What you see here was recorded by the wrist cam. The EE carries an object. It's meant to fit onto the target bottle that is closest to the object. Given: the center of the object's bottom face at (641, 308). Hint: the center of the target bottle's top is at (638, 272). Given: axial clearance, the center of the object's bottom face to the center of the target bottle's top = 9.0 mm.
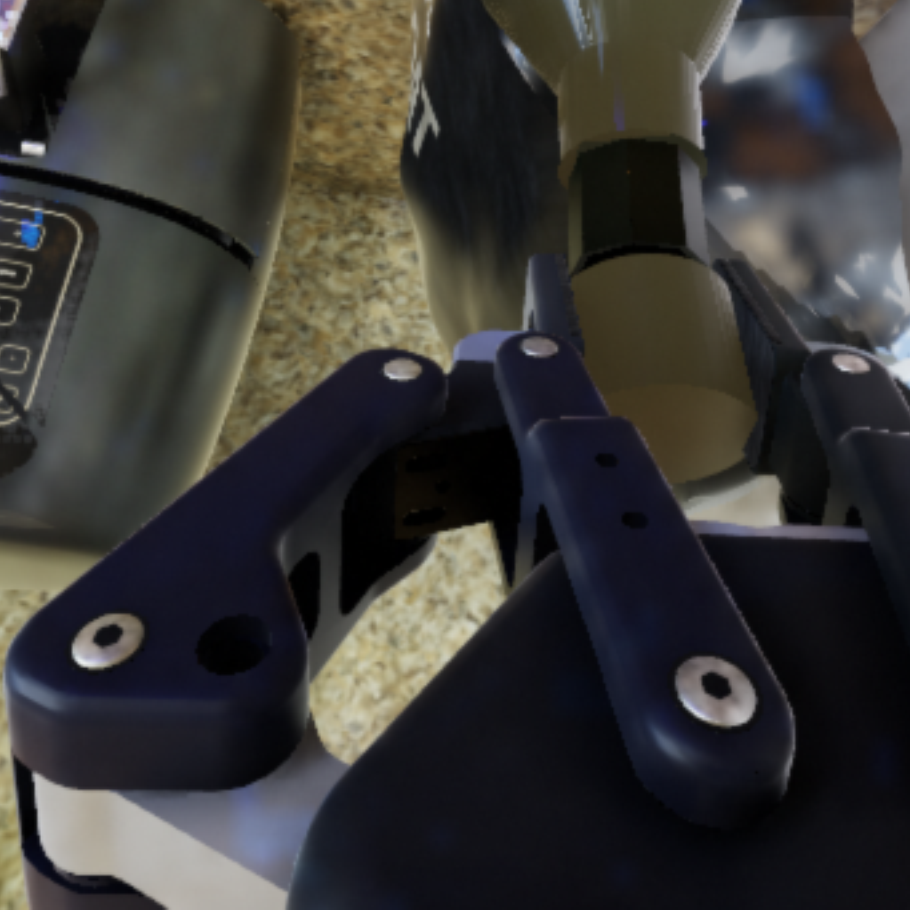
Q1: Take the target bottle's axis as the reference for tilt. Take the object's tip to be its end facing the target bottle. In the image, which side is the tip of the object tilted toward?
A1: Left

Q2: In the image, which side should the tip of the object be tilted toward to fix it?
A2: Right

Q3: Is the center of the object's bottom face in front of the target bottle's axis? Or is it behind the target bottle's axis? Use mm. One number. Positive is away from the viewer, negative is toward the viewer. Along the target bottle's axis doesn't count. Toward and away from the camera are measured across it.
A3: -4.0

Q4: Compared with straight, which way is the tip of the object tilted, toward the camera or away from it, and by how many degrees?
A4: Away from the camera, 13°

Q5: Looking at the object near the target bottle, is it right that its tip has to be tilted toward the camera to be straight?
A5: Yes
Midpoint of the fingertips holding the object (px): (632, 300)
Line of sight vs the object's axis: 54 deg
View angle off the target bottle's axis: 64 deg
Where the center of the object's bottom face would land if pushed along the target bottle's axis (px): (638, 263)
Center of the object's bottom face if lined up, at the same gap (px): (641, 316)
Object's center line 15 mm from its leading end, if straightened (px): (646, 389)
